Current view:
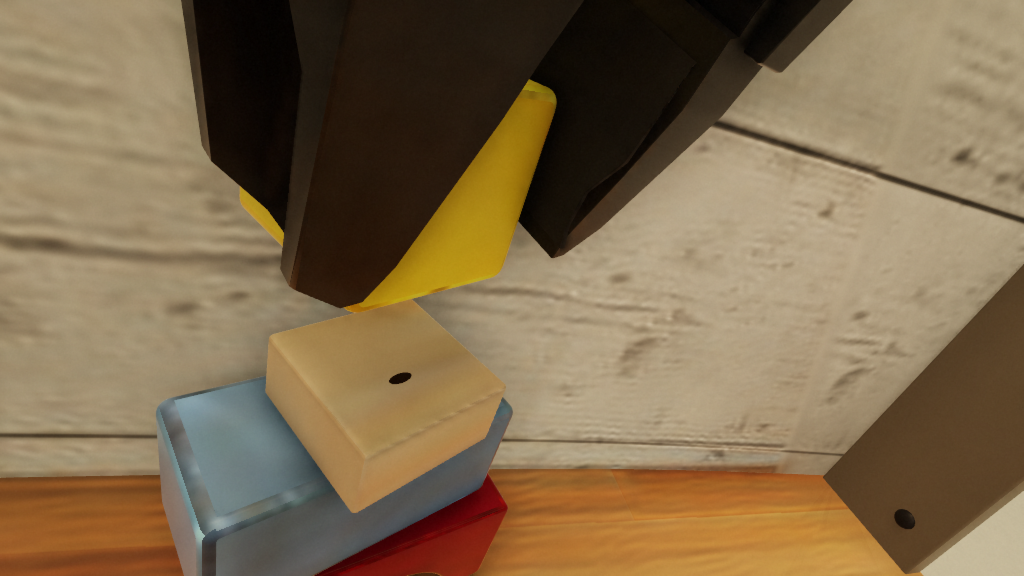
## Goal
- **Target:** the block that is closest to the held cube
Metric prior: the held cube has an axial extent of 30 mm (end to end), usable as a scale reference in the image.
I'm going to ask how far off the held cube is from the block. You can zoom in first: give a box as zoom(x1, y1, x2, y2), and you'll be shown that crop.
zoom(70, 56, 590, 576)
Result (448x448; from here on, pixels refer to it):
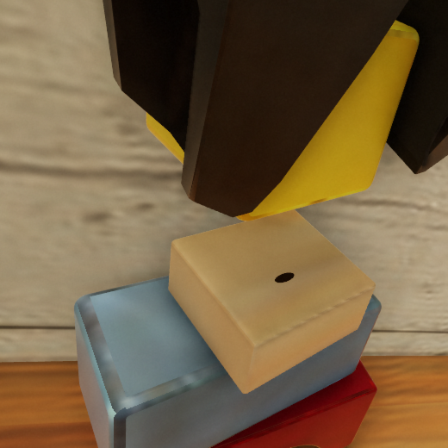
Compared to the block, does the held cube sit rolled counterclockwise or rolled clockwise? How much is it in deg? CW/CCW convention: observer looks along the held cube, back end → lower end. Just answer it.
1° counterclockwise
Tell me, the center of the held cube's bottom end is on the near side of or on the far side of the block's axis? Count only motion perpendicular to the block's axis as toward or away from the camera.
far side
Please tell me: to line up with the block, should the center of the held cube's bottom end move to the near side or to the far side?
near side
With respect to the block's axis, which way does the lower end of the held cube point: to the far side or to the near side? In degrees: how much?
1° to the near side
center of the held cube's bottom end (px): (262, 163)
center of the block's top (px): (278, 262)
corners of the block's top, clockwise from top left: (169, 238), (294, 206), (379, 283), (254, 347)
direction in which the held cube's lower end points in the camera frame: [-0.30, 0.83, 0.48]
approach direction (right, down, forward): [-0.30, 0.82, 0.49]
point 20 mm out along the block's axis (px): (299, 177)
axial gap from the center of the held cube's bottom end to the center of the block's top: 20 mm
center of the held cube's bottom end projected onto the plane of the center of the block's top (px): (246, 248)
